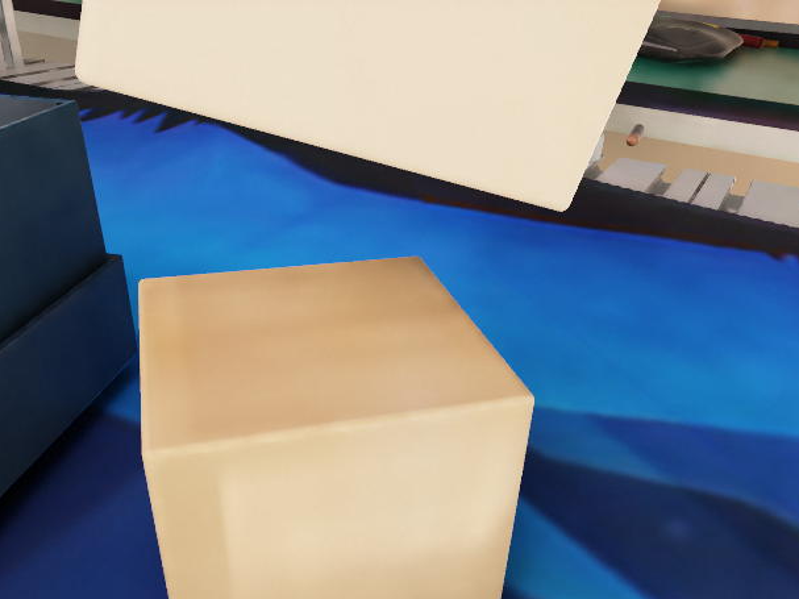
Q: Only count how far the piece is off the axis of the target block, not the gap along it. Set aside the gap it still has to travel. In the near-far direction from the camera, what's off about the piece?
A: It's too near the camera.
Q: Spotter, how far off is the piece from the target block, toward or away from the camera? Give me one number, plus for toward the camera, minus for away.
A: +3.6 mm
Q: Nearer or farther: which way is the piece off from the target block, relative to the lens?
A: Nearer
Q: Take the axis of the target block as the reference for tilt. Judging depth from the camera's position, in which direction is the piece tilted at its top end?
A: Away from the camera's position
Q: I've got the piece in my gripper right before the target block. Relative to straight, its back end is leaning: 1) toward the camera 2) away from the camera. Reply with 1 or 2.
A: 2
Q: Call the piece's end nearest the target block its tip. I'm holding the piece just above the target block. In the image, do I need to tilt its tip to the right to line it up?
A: Yes
